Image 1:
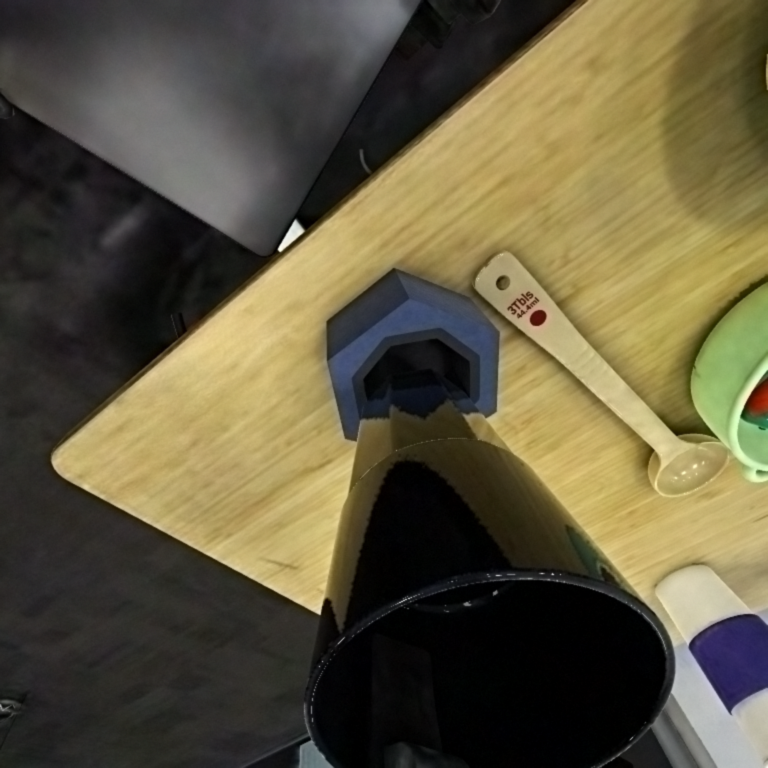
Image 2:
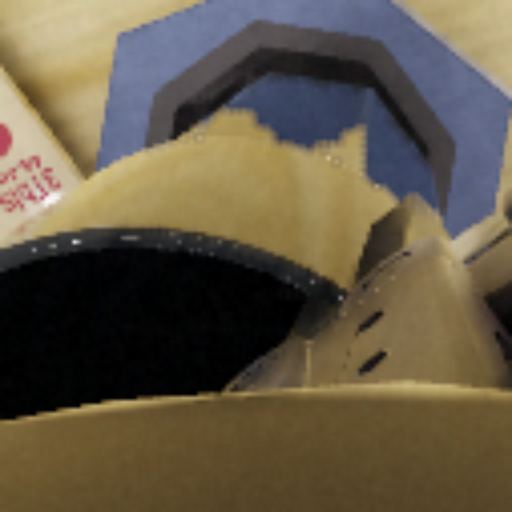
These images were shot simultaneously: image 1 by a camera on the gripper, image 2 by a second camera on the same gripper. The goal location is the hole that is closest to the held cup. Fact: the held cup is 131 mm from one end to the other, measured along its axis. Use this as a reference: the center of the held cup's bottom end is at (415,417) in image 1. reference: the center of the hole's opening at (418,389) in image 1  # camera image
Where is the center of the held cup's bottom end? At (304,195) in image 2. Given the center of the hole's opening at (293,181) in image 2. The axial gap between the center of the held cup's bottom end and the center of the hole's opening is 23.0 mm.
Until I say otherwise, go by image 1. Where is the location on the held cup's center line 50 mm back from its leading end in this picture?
(430,475)
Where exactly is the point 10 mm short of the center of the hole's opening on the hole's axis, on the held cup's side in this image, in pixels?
(421,399)
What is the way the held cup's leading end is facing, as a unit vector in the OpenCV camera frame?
[-0.05, -0.39, 0.92]
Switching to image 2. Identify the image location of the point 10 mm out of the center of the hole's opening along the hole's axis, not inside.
(285,186)
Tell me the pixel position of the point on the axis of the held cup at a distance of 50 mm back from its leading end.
(266,286)
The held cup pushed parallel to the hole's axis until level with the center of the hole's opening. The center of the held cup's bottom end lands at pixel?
(320,182)
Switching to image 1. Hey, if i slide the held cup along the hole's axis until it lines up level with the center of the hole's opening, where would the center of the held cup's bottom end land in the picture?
(407,392)
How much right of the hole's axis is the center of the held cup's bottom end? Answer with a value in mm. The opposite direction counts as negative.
-6.1
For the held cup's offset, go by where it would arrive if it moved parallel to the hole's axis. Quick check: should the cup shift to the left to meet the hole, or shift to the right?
It should shift to the right.
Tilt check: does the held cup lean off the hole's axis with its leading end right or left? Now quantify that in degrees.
Right, 1.2 deg
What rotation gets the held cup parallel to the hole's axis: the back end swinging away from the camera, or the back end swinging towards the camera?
Away
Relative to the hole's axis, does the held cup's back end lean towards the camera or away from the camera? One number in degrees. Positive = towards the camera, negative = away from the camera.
10.4
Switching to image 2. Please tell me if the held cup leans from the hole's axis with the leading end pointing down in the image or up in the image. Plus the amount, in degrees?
Up, 10.4 deg
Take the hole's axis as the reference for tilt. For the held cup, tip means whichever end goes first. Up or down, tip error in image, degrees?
Up 10.4°
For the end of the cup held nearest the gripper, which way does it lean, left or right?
right
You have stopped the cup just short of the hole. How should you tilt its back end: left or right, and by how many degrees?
Left, 1.5°
